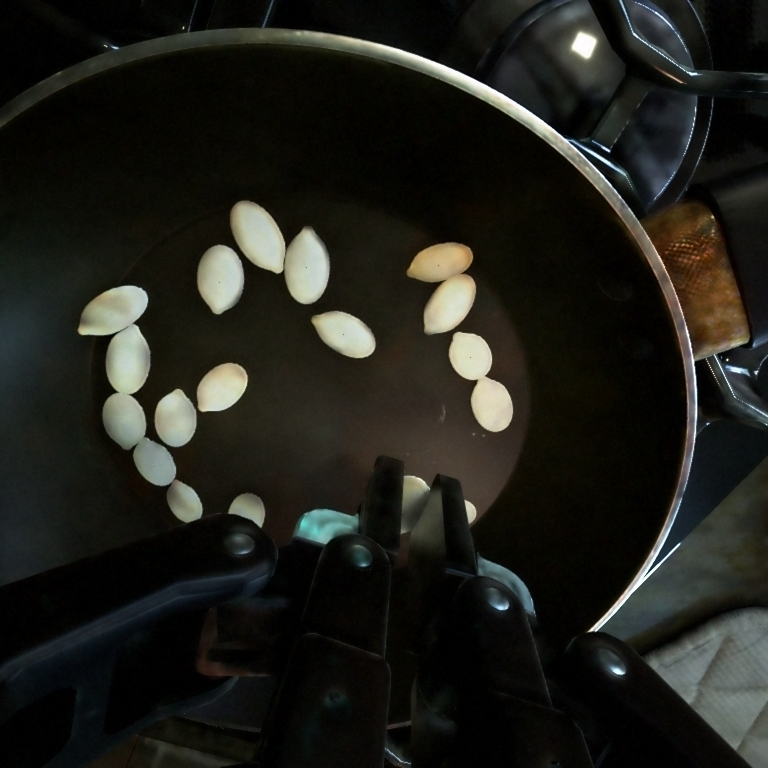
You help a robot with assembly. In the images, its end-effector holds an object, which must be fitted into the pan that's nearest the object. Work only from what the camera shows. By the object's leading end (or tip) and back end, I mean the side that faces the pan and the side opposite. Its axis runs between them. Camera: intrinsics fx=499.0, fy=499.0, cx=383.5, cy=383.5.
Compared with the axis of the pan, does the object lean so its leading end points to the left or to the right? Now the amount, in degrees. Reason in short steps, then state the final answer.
Leading end at (404, 501)
10 mm back along its center line: (400, 532)
If it were straight, that would be at (407, 528)
The difference has a component of 6.3 px to the left
At about 4.17 px/mm, that's 6.3 / 4.17 = 1.5 mm
Its back end leans asin(1.5 / 10) = 9° that way, so its leading end points to the right
Answer: right, 9 deg
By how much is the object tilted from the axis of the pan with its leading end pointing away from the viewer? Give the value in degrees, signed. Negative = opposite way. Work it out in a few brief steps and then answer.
If it were straight, the object would be seen about 39° from end-on
It's seen about 47° from end-on
Its back end leans 47 - 39 = 8° away from the viewer, so its leading end points toward the viewer
Answer: -8
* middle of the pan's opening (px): (300, 493)
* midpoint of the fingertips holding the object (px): (406, 495)
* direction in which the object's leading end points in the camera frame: [0.15, -0.55, 0.82]
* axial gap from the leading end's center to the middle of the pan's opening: 2.8 mm
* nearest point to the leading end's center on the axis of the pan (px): (298, 500)
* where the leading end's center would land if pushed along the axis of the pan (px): (404, 494)
